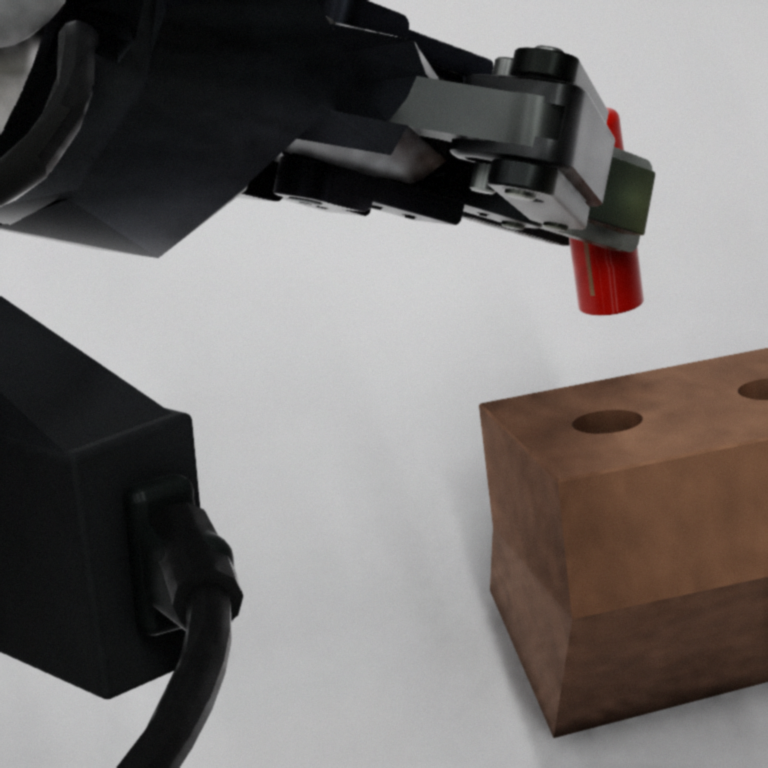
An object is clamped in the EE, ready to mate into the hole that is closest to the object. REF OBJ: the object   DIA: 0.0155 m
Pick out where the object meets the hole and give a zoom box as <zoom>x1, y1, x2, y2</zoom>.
<zoom>468, 230, 768, 530</zoom>
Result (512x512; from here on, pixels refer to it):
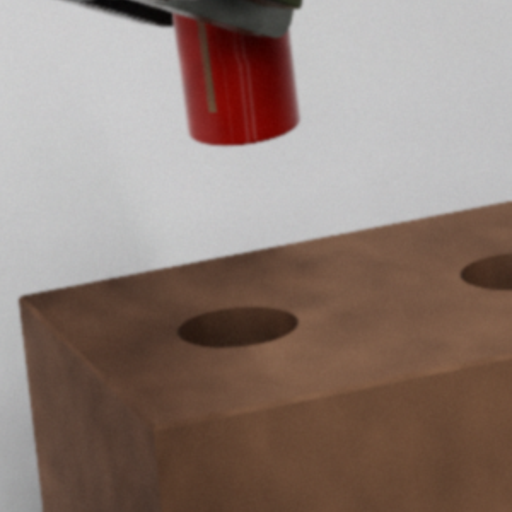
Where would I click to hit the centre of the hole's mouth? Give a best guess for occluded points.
x=237, y=327
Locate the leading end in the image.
x=244, y=127
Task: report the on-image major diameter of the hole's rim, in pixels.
121 px
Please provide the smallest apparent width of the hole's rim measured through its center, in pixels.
39 px
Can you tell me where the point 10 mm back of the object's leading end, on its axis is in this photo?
x=235, y=58
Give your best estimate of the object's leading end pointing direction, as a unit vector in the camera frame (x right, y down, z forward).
[0.17, 0.93, 0.33]
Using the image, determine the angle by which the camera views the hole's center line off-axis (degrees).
71.1°
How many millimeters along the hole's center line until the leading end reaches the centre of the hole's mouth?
25.2 mm
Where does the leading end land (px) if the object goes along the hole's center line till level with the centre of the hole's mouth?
x=260, y=301
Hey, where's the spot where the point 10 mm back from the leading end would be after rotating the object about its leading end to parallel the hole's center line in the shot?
x=238, y=57
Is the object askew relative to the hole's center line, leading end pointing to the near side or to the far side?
Far side
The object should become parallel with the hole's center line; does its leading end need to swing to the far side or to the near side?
Near side
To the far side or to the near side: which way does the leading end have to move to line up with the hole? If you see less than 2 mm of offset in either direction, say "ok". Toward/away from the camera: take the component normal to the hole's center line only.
Near side
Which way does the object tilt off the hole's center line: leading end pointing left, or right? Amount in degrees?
Right, 2.1°
